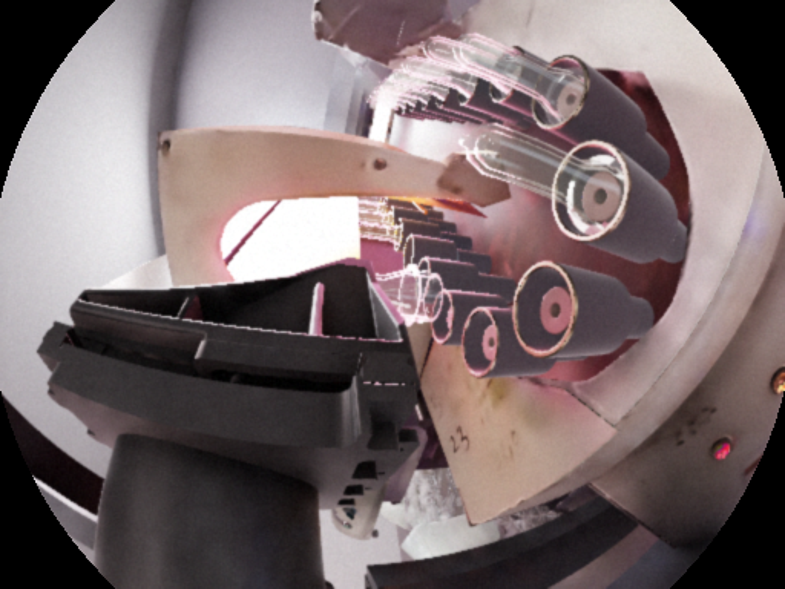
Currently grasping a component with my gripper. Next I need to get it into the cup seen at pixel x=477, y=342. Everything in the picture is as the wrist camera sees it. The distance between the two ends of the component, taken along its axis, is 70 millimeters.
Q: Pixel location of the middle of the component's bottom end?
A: (432, 297)

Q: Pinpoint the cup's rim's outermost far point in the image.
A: (463, 339)

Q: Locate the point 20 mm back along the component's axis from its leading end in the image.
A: (395, 293)

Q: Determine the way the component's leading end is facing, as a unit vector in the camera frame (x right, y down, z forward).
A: [0.96, 0.10, 0.26]

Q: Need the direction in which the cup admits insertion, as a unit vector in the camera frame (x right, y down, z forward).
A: [0.97, 0.09, 0.21]

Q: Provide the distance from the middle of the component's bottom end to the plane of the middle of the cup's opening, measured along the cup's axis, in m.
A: 0.0276 m

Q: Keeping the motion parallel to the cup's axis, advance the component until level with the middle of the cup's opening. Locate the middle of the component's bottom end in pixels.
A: (478, 302)

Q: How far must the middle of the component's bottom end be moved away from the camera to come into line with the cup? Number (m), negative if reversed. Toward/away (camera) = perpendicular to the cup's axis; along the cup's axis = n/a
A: -0.0016
